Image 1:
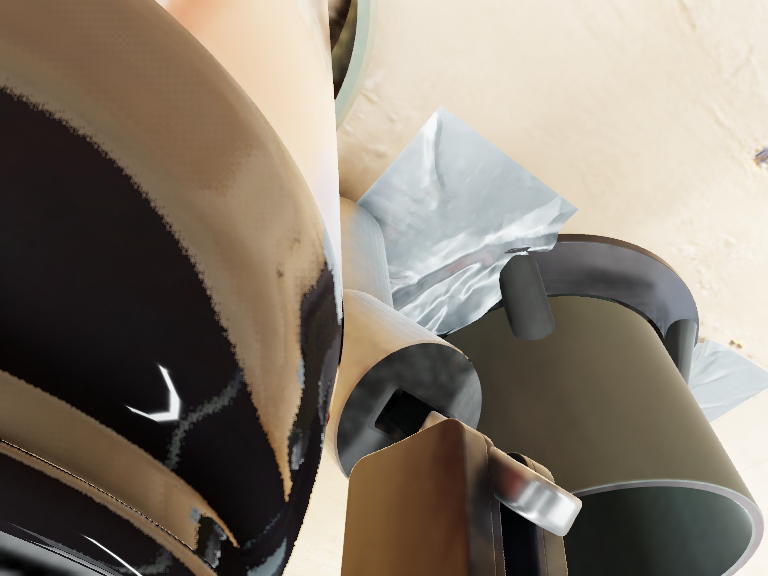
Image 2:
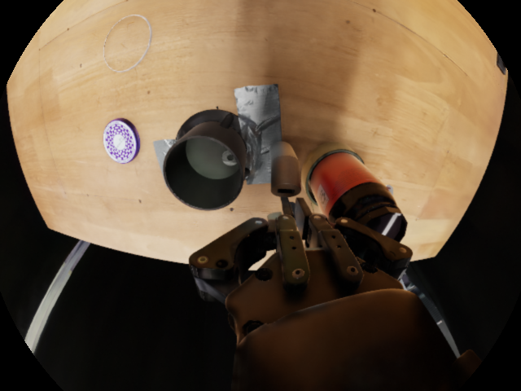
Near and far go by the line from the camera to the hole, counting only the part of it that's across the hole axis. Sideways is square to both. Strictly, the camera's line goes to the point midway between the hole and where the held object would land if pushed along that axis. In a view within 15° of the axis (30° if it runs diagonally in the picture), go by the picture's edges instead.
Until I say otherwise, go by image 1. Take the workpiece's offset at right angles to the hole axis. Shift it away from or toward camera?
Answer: Away

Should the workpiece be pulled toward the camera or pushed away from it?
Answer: pushed

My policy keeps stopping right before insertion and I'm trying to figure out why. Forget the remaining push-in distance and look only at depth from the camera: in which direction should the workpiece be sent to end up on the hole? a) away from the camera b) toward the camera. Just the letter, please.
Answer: a

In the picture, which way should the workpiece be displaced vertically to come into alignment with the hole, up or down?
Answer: Down

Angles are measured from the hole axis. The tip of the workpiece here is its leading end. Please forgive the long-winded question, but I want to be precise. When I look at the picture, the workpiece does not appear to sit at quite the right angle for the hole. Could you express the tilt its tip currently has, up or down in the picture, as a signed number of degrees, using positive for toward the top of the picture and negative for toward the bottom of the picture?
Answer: -4.5°

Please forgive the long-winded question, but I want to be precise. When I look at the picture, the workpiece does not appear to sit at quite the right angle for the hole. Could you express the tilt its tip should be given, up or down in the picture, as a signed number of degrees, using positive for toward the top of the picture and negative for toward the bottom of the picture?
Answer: +4.5°
